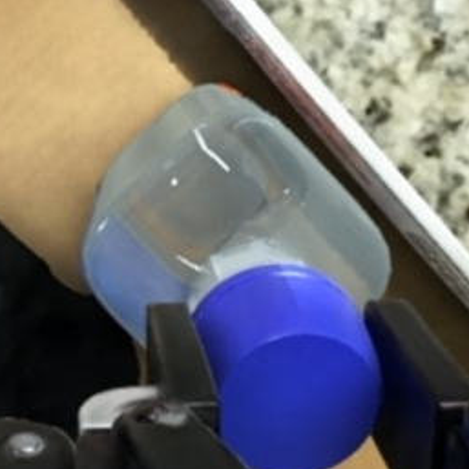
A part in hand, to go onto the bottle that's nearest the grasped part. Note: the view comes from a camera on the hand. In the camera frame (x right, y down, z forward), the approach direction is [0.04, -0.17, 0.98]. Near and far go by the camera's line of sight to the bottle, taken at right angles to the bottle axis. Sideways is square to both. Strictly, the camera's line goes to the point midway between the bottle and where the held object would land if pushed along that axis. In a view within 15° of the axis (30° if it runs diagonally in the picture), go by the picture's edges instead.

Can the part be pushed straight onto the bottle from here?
Not yet. Swing the part's rear end 9° toward the viewer, pivoting on its leading end. Then guide it straight on.
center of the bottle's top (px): (263, 325)
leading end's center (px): (271, 345)
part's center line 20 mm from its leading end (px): (296, 402)
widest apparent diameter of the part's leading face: 184 px
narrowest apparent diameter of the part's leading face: 160 px
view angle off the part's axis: 28°
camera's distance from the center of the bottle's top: 19.0 cm
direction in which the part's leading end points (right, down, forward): [-0.03, -0.32, 0.95]
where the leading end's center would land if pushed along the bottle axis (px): (261, 323)
